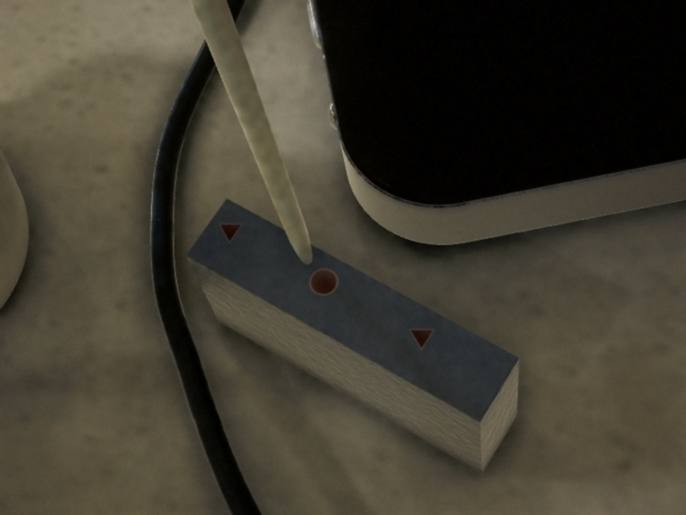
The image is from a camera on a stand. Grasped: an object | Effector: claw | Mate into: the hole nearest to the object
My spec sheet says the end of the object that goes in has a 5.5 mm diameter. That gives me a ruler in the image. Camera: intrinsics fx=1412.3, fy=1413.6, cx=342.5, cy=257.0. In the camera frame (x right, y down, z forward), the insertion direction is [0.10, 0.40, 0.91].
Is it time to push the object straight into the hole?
No. Shift the object 3 mm right and 6 mm to the near side. Then guide it straight in.
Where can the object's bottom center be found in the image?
[307, 261]
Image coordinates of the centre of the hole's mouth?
[323, 281]
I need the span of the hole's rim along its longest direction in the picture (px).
26 px
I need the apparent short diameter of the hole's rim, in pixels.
23 px
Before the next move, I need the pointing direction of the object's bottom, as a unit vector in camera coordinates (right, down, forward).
[0.13, 0.41, 0.90]
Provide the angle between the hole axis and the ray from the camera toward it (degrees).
24°
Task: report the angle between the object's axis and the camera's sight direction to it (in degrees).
26°
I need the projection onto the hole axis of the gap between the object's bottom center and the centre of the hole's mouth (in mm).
3 mm
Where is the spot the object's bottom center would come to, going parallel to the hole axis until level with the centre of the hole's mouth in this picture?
[309, 265]
